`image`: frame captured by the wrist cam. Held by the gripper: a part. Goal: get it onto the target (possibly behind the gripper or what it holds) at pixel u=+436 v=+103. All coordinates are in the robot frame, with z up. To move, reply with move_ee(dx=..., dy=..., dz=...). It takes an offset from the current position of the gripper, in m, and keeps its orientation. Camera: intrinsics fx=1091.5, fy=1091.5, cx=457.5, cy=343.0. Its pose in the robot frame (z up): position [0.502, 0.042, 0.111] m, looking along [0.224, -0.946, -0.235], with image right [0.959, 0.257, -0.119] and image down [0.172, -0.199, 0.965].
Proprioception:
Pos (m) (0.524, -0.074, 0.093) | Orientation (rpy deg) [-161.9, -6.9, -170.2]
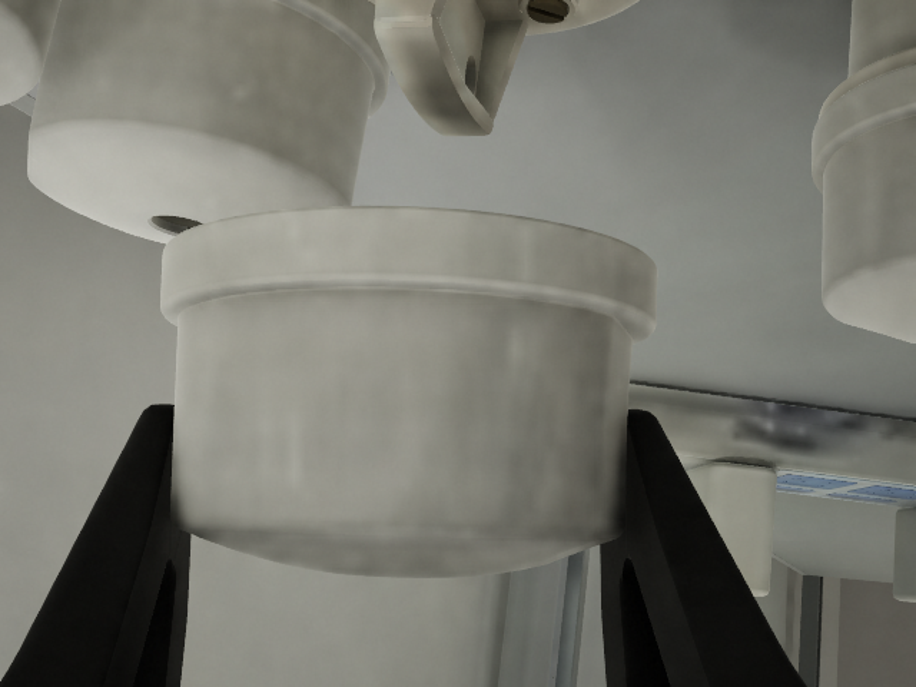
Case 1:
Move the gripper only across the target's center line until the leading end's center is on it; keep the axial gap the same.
move_ee(dx=-0.001, dy=0.006, dz=0.000)
